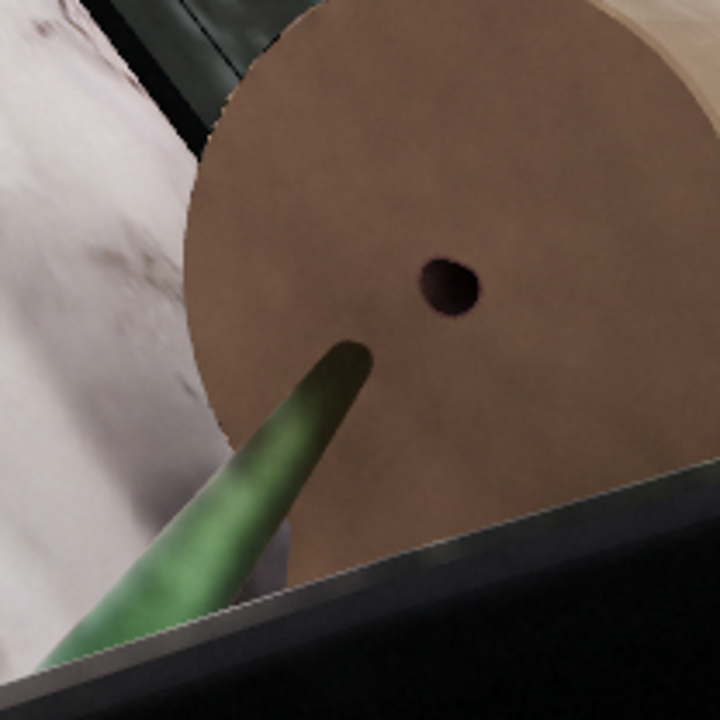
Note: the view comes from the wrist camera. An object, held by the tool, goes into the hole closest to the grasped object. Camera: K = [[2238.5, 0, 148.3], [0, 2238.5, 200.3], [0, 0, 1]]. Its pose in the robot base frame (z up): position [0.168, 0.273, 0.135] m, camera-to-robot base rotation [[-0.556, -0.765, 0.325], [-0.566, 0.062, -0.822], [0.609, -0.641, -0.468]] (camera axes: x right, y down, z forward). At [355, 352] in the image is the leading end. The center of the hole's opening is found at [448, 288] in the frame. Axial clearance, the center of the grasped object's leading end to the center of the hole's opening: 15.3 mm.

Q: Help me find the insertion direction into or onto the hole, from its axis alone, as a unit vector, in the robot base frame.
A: [0.00, -1.00, 0.00]

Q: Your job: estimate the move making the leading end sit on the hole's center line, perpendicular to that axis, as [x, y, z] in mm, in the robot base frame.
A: [2.7, 0.0, 1.1]

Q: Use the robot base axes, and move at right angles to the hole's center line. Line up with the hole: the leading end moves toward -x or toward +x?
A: +x

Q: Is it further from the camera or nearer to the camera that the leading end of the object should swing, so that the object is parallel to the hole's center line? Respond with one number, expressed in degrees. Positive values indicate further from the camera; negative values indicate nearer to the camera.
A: -12.6

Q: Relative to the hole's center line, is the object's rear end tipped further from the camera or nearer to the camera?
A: Nearer

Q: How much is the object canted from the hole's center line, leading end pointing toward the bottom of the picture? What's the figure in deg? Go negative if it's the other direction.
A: -15.1

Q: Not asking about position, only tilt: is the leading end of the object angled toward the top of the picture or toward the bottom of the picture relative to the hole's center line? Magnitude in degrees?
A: Up, 15.1°

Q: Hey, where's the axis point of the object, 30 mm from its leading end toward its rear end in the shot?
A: [229, 537]

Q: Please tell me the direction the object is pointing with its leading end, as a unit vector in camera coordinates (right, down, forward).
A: [0.31, -0.27, 0.91]

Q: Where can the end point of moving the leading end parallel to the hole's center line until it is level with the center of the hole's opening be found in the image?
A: [461, 327]

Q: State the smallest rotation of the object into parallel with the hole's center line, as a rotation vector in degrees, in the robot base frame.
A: [-4, 0, -19]

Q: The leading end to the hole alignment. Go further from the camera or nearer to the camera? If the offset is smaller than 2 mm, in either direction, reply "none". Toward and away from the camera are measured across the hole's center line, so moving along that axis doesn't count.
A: none

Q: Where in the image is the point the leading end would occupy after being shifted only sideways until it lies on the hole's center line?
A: [342, 310]

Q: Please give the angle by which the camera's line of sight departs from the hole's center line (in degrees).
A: 27.5°
